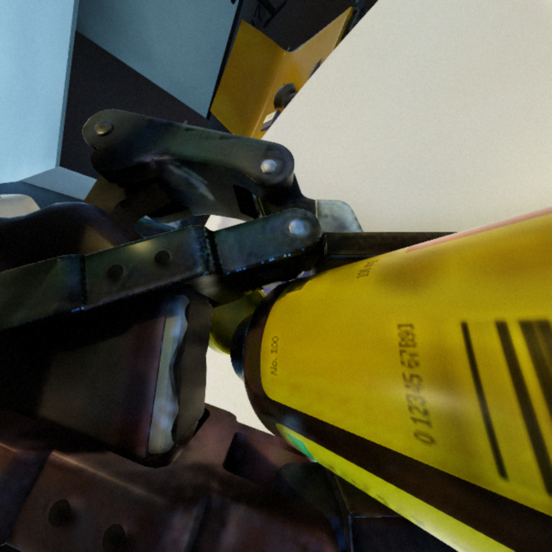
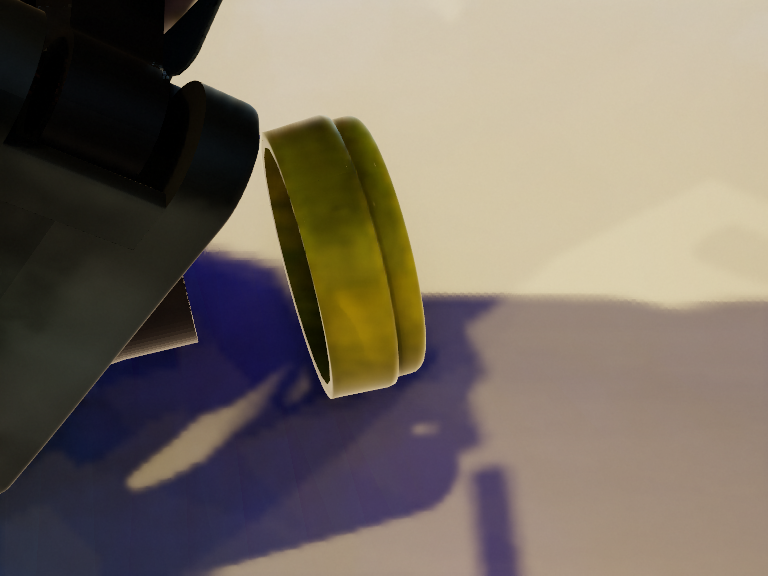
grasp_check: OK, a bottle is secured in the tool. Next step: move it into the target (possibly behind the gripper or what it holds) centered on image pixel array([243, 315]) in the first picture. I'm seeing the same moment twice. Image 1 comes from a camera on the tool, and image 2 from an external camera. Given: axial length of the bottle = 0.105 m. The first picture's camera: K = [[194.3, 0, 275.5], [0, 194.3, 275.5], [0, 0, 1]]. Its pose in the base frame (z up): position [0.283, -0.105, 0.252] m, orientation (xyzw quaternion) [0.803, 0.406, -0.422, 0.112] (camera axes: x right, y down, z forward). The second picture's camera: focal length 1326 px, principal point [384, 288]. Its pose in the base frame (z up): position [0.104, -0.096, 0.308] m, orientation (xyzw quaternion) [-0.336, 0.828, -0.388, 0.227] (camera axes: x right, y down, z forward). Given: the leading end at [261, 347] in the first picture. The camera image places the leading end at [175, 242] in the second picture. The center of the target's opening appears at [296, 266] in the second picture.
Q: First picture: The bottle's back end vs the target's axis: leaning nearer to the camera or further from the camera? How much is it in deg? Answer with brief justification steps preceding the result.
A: Leading end at [261, 347]
50 mm back along its center line: [376, 358]
If it were straight, that would be at [376, 352]
The difference has a component of 1.4 px nearer to the camera
At about 1.82 px/mm, that's 1.4 / 1.82 = 0.8 mm
Its back end leans asin(0.8 / 50) = 1° that way, so its leading end points further from the camera
So: 1 degree nearer
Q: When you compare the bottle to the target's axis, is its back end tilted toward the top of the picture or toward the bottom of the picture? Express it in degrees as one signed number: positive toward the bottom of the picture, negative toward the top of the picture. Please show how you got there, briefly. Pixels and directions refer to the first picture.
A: Leading end at [261, 347]
50 mm back along its center line: [376, 358]
If it were straight, that would be at [376, 352]
The difference has a component of 5.4 px toward the bottom of the picture
At about 4.3 px/mm, that's 5.4 / 4.3 = 1.3 mm
Its back end leans asin(1.3 / 50) = 1° that way, so its leading end points toward the top of the picture
So: +1
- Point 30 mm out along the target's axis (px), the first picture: [280, 309]
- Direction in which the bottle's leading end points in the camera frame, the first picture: [-0.63, 0.22, 0.75]
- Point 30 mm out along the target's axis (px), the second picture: [87, 320]
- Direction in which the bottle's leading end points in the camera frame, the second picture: [0.96, -0.23, 0.14]
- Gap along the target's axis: 15.5 mm
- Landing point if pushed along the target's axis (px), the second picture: [275, 217]
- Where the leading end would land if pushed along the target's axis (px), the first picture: [243, 346]
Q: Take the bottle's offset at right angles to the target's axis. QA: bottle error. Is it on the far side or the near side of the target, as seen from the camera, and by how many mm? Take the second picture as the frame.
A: Far side, 12.9 mm
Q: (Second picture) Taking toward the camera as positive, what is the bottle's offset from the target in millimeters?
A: -12.9 mm
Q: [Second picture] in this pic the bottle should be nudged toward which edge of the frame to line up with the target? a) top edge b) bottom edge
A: b
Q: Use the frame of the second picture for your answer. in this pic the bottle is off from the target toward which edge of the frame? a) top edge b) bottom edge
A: a
